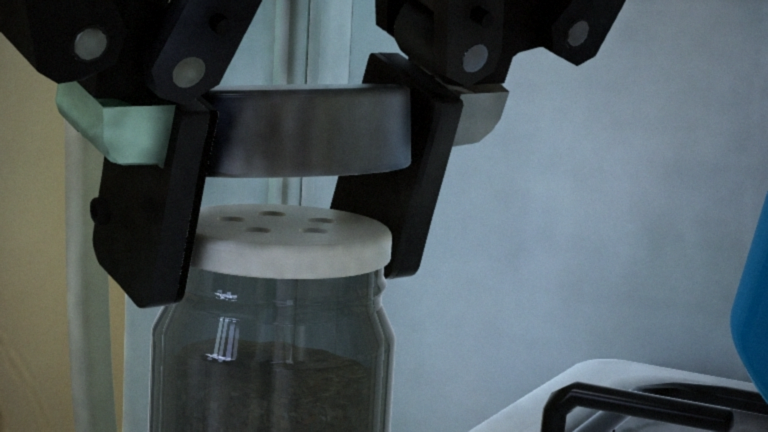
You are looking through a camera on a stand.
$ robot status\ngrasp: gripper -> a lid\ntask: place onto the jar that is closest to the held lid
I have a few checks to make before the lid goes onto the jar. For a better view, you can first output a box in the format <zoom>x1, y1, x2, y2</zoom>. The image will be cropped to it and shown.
<zoom>80, 0, 480, 400</zoom>
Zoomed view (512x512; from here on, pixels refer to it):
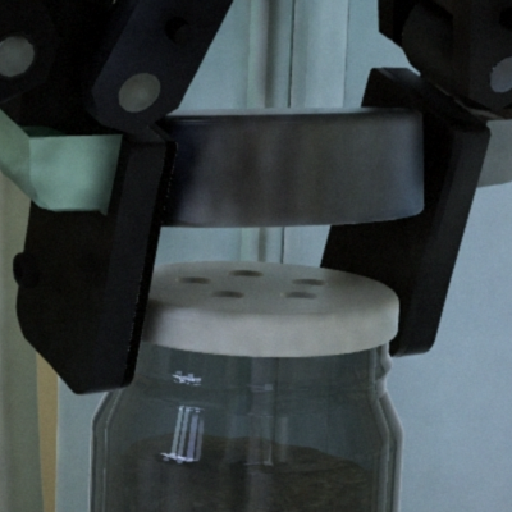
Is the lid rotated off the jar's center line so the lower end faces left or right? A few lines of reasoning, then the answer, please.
Lower end at (262, 215)
10 mm back along its center line: (260, 140)
If it were straight, that would be at (265, 141)
The difference has a component of 4.8 px left
At about 7.49 px/mm, that's 4.8 / 7.49 = 0.6 mm
Its top leans asin(0.6 / 10) = 3° that way, so its lower end points right
=> Right
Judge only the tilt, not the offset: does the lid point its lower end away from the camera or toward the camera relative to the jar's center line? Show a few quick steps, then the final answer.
Lower end at (262, 215)
10 mm back along its center line: (260, 140)
If it were straight, that would be at (265, 141)
The difference has a component of 0.8 px away from the camera
At about 0.9 px/mm, that's 0.8 / 0.9 = 0.9 mm
Its top leans asin(0.9 / 10) = 5° that way, so its lower end points toward the camera
=> Toward
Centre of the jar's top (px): (255, 284)
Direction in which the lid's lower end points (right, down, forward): [0.02, 0.99, 0.11]
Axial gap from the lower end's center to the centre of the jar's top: 9.5 mm
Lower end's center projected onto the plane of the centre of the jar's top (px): (259, 284)
